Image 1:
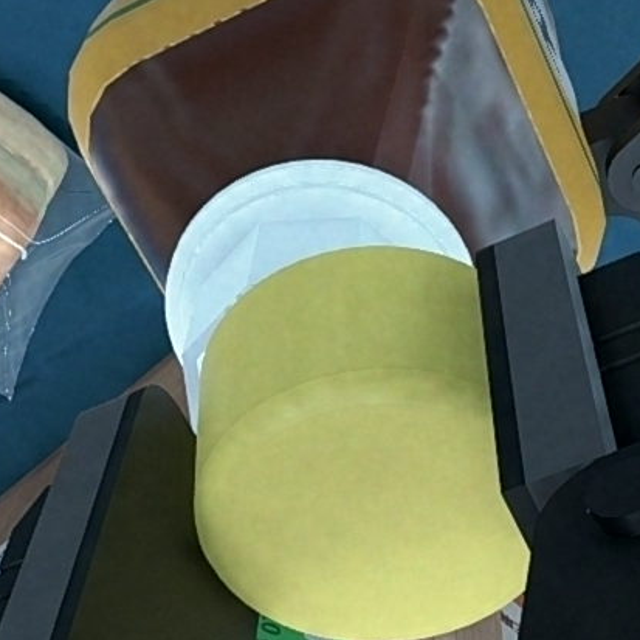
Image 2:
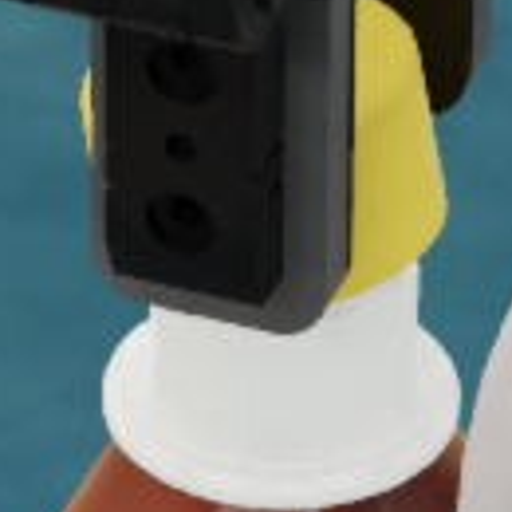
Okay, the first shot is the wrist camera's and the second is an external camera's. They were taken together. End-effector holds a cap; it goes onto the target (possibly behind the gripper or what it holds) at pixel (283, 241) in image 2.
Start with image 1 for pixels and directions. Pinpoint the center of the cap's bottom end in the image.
[373, 388]

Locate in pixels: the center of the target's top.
[311, 396]

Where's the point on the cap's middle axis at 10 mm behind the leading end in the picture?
[378, 465]

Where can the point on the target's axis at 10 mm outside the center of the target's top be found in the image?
[305, 453]

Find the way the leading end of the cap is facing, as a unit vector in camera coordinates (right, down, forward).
[-0.01, -0.67, 0.74]

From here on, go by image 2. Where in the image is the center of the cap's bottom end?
[276, 228]

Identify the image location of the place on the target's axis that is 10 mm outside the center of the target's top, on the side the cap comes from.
[285, 151]

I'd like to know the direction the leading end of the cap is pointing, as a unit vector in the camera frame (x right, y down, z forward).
[0.16, 0.84, 0.51]

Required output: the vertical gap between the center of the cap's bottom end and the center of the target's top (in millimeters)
7.0

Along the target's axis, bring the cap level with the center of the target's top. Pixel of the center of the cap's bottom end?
[275, 291]

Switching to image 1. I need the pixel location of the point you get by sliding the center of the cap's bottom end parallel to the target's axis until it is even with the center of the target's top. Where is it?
[375, 349]

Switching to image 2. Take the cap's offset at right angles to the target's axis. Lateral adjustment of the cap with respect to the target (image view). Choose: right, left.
Right

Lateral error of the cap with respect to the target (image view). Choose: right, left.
Left

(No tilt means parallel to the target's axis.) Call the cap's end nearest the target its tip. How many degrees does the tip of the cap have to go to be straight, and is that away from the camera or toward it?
4.4°, away from the camera

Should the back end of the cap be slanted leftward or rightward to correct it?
It should be slanted rightward.

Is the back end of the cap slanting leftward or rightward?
It slants leftward.

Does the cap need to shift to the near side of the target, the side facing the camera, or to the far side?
far

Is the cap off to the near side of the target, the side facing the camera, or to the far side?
near
